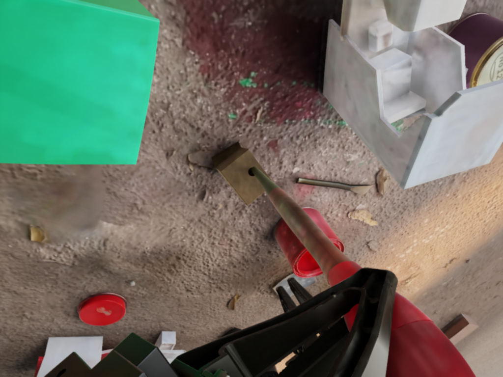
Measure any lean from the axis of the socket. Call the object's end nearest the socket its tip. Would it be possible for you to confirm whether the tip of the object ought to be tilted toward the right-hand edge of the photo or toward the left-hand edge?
It ought to be tilted toward the left-hand edge.
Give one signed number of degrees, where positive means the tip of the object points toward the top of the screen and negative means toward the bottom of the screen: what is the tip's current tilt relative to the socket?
4.6
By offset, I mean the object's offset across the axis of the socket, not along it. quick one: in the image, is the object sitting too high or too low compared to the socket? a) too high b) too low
a
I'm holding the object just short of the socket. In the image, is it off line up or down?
up
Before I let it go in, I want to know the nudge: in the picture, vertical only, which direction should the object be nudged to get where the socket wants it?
Down
